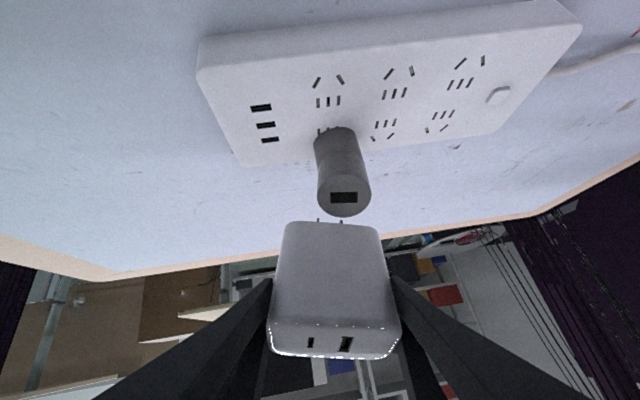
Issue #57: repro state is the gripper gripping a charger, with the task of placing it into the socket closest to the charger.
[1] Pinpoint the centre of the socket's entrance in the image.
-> [344, 197]

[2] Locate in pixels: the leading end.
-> [329, 220]

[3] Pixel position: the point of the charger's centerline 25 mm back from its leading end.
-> [330, 254]

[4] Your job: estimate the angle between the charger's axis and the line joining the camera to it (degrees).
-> 42

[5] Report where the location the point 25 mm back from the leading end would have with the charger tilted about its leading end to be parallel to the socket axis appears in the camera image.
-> [329, 255]

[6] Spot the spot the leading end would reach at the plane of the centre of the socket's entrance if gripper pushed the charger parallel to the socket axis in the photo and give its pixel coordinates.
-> [329, 204]

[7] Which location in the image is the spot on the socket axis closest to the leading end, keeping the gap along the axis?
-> [345, 213]

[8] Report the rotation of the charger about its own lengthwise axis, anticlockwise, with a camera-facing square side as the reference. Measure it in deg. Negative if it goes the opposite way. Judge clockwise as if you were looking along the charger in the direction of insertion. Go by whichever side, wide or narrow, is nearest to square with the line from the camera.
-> -8

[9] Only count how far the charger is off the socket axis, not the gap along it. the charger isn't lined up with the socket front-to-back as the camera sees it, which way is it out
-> back, away from the camera

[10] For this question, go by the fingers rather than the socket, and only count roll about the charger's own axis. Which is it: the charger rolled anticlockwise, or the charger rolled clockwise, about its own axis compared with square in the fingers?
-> clockwise

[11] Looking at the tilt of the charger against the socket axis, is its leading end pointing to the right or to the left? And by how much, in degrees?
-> 1° left

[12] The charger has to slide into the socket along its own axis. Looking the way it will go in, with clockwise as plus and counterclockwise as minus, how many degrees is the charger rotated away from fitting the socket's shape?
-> +9°
